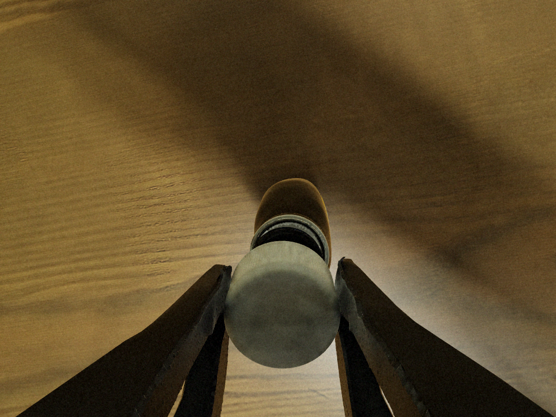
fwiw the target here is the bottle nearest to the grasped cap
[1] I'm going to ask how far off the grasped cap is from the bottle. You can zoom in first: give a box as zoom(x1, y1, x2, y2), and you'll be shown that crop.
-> zoom(200, 200, 370, 370)
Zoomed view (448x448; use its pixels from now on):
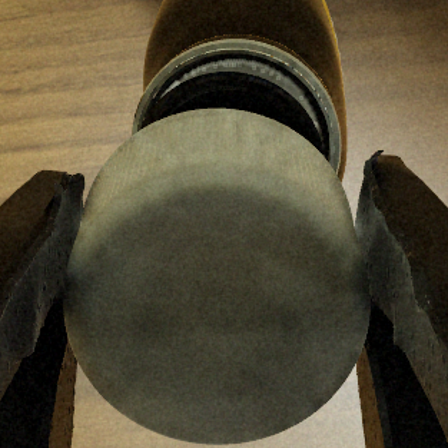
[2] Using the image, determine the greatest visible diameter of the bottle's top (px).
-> 196 px
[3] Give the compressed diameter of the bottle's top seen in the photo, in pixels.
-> 187 px
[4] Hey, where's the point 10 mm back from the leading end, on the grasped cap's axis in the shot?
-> [216, 283]
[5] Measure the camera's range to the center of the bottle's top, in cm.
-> 11.1 cm
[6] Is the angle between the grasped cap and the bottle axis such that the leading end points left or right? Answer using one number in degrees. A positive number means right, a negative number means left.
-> -7
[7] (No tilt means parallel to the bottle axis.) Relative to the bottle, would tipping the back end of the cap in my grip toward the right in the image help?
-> No
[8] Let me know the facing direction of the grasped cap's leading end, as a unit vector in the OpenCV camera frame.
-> [0.01, -0.21, 0.98]
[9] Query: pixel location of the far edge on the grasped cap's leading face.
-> [182, 354]
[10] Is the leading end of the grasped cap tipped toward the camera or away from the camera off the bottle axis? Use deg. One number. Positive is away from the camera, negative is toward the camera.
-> -5
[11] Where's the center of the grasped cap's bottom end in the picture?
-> [216, 237]
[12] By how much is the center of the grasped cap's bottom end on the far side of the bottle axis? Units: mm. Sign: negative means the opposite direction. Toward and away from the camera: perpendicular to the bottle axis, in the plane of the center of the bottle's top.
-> 3.6
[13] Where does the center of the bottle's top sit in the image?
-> [227, 168]
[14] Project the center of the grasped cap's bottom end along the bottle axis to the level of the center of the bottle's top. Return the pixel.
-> [227, 197]
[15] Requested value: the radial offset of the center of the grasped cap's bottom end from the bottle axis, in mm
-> 3.7 mm
